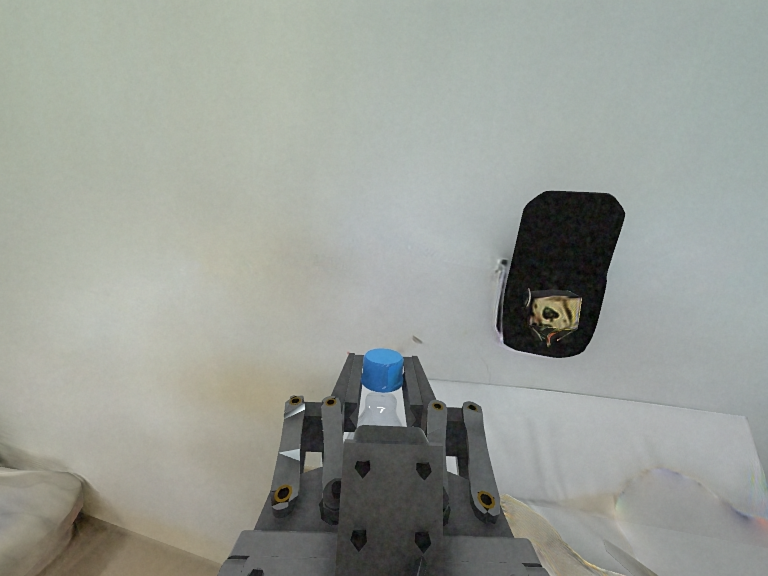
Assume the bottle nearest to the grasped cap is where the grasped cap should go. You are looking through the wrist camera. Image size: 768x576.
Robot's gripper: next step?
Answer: Tilt the grasped cap's upper end 7° toward the viewer, pivoting on its leading end. Shift the grasped cap 0.30 cm away from the viewer. Then slide it straight on.

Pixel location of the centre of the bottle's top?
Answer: [381, 400]

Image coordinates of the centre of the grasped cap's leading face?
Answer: [382, 380]

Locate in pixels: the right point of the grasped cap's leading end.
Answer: [402, 382]

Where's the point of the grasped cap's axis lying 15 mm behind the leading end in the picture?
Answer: [383, 362]

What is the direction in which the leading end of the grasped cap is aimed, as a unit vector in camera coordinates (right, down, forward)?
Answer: [-0.06, 0.99, 0.15]

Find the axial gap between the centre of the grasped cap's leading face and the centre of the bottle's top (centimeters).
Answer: 2.09

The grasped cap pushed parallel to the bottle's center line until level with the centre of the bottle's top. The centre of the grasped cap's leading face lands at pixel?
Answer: [380, 403]

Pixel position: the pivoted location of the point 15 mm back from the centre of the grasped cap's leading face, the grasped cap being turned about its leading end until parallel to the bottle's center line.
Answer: [383, 363]

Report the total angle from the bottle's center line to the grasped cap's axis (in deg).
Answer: 7
